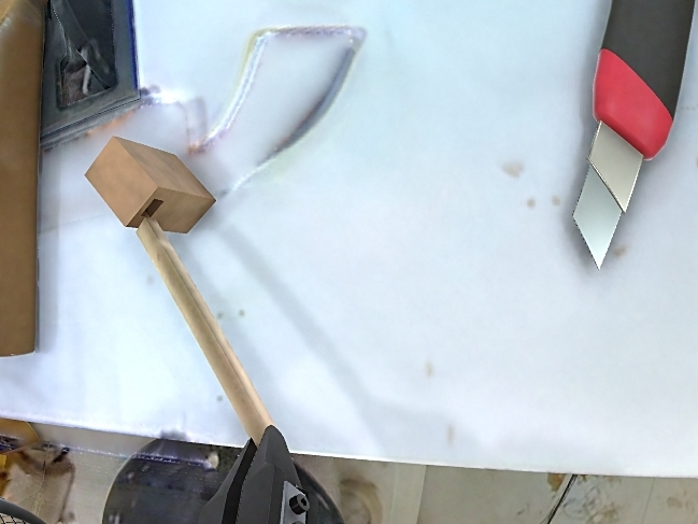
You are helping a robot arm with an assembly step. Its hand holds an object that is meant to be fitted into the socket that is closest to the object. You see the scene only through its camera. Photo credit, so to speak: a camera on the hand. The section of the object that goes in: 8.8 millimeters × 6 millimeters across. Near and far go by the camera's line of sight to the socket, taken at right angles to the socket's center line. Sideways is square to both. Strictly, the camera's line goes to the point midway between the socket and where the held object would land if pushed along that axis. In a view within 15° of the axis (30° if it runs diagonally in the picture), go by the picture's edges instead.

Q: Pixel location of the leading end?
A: x=145, y=225
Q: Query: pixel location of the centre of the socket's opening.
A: x=152, y=208
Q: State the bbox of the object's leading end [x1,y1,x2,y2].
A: [134, 217, 155, 233]
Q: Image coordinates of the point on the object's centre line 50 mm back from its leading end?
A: x=199, y=317
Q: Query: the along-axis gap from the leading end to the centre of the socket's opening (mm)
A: 4 mm
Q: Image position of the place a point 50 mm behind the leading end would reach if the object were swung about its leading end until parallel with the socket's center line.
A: x=214, y=314
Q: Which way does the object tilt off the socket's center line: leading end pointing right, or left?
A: right
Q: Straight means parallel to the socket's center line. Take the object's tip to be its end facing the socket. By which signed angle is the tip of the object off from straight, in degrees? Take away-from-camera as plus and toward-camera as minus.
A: +8°
